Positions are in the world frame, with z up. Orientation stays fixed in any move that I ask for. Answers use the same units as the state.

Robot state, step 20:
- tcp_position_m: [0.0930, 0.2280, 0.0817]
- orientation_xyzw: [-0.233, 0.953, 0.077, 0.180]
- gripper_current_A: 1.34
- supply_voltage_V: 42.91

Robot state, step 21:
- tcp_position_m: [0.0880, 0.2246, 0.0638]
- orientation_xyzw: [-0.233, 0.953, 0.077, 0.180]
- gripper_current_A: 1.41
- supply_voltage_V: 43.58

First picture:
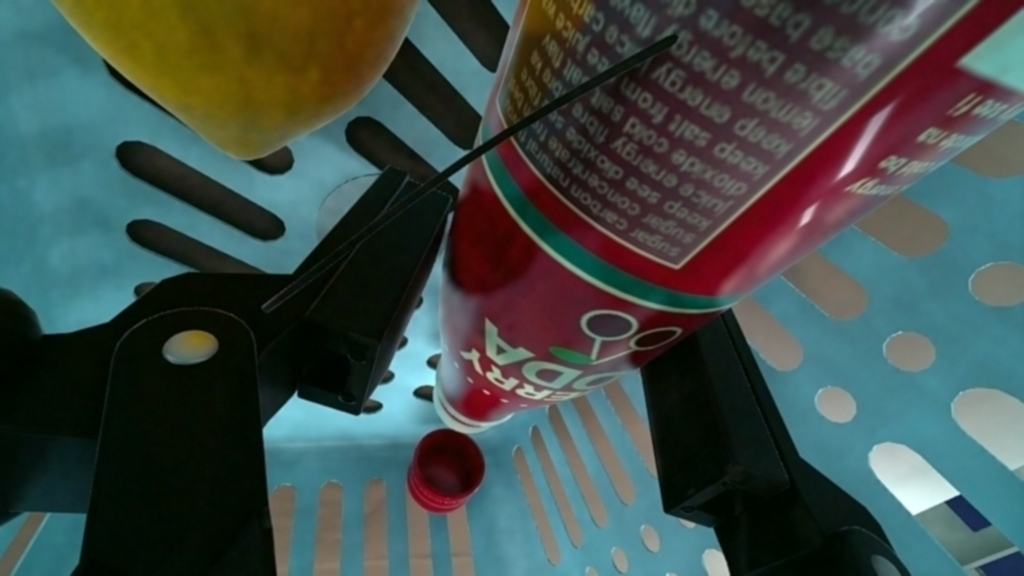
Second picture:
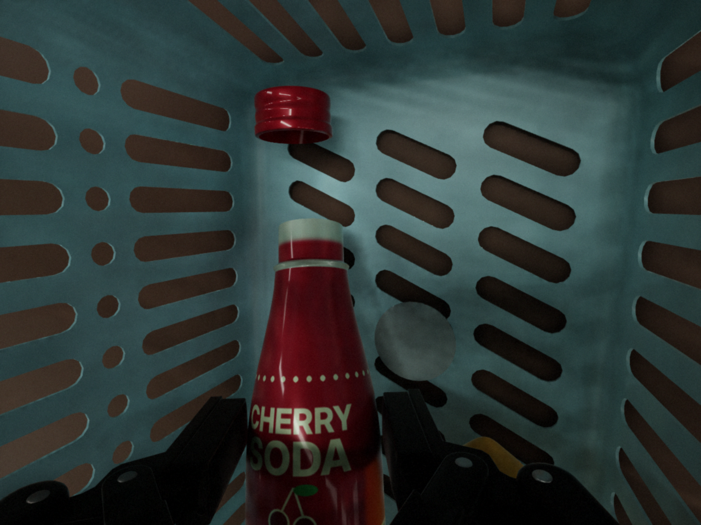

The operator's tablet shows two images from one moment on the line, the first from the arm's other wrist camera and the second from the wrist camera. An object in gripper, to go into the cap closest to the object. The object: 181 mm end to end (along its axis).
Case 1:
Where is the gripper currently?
[0.0880, 0.2246, 0.0638]
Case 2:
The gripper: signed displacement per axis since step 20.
[-0.0050, -0.0034, -0.0179]
